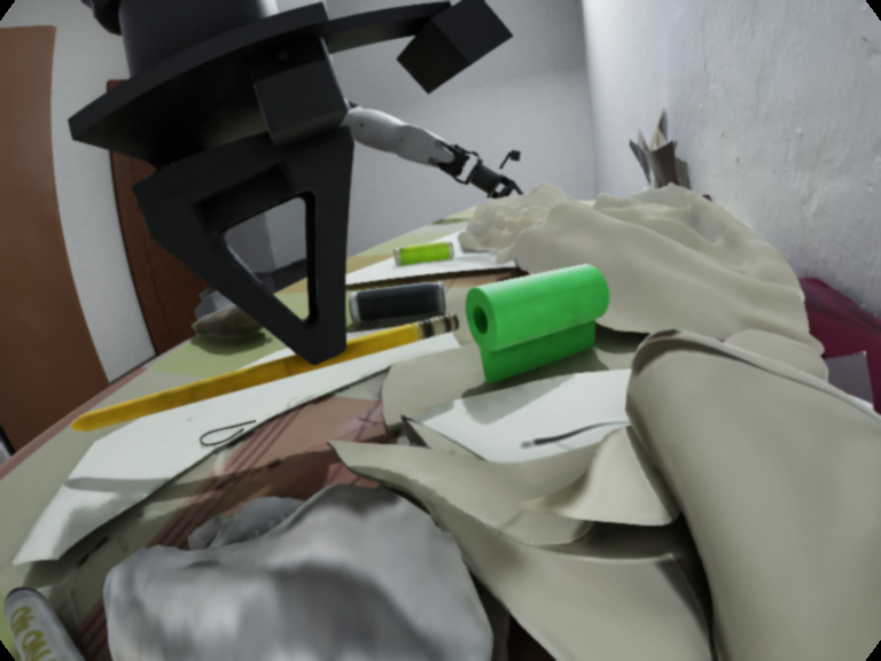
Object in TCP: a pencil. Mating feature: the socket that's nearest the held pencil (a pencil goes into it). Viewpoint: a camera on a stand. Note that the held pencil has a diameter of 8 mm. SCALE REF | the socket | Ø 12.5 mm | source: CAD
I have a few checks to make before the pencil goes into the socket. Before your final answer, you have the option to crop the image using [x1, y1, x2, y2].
[380, 260, 520, 400]
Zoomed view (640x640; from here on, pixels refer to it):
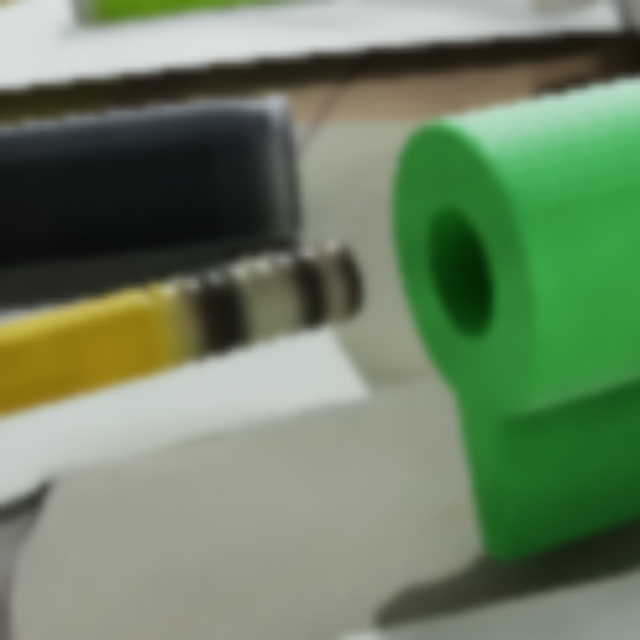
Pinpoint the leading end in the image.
[346, 277]
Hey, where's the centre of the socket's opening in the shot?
[459, 272]
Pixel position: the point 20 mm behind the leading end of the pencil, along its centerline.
[142, 333]
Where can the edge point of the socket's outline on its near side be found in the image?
[489, 265]
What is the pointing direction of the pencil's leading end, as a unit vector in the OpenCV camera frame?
[0.92, -0.25, 0.31]
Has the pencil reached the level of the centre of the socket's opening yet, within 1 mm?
No
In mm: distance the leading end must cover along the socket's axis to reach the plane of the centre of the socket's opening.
9.1 mm
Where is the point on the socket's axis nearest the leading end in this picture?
[370, 295]
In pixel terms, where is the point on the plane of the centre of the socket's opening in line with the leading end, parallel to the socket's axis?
[434, 255]
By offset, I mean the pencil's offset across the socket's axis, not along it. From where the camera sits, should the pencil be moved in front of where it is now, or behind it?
in front
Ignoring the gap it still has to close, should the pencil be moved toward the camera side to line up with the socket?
Yes
